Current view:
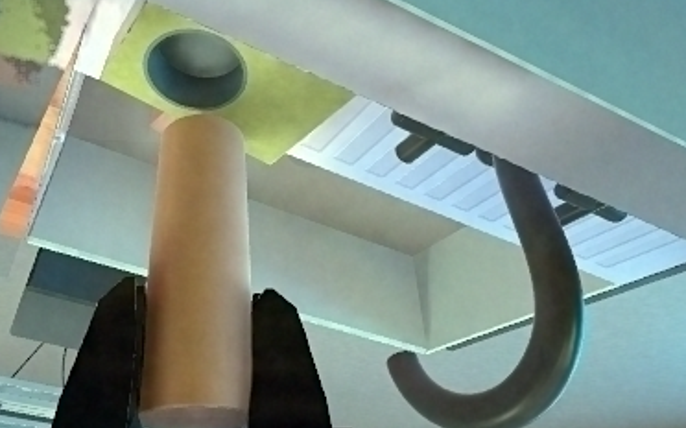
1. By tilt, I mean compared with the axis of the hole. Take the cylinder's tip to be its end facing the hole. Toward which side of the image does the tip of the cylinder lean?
Left
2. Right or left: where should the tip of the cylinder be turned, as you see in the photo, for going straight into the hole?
right
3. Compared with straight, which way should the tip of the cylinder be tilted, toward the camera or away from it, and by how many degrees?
Toward the camera, 2°
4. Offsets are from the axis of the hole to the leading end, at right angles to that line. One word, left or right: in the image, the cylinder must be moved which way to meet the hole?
left
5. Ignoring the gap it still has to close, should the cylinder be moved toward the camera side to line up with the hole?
Yes
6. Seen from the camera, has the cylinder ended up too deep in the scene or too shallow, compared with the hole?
Too deep
